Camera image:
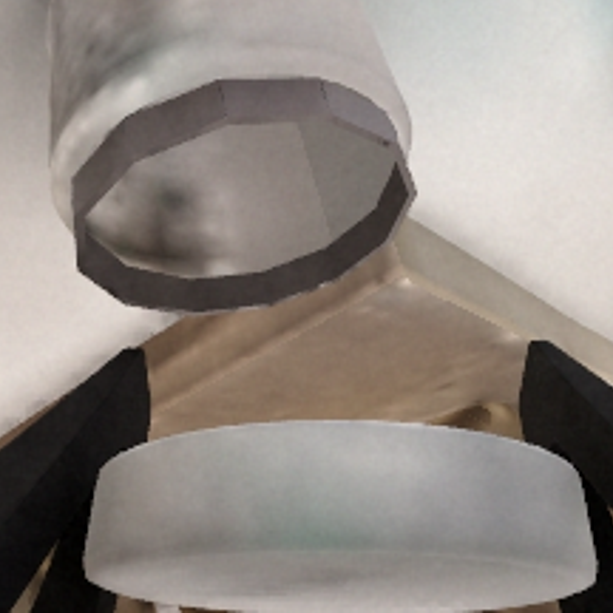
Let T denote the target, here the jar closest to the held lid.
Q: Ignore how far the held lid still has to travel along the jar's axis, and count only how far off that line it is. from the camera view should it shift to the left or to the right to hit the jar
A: to the left
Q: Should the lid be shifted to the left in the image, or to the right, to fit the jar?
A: It should be shifted to the left.
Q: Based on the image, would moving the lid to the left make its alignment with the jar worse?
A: No
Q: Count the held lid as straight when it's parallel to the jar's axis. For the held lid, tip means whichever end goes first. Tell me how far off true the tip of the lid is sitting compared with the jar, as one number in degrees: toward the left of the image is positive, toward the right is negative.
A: -14°
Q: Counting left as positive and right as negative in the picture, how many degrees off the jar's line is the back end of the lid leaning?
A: 14°
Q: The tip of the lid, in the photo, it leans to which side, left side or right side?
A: right
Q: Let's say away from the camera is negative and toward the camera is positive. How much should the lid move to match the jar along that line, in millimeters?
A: +5.0 mm
